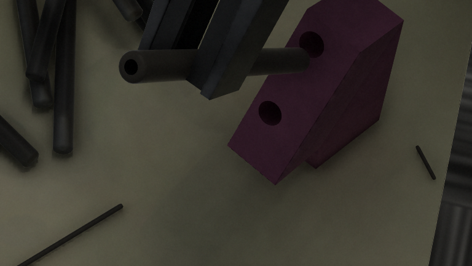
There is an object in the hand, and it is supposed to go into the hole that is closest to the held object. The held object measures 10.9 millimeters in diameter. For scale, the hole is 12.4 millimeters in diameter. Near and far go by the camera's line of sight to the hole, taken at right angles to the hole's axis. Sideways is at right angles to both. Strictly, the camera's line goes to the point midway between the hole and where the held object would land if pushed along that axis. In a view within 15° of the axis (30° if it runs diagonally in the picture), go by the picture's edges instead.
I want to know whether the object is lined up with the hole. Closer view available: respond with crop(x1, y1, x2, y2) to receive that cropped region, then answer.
crop(250, 0, 370, 120)
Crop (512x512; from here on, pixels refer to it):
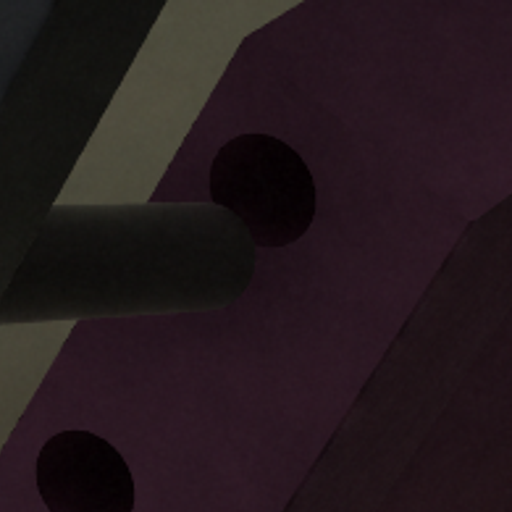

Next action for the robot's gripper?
Swing the object's tail end 12.2° down in the image and 14.3° farther from the camera, pivoting on its leading end. Shift the object 2.7 mm up in the image. Then slide it straight in.
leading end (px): (211, 256)
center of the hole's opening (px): (262, 190)
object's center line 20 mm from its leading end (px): (130, 259)
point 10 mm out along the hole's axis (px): (217, 221)
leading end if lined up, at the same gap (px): (193, 236)
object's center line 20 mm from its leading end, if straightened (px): (116, 321)
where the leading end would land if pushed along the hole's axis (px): (280, 209)
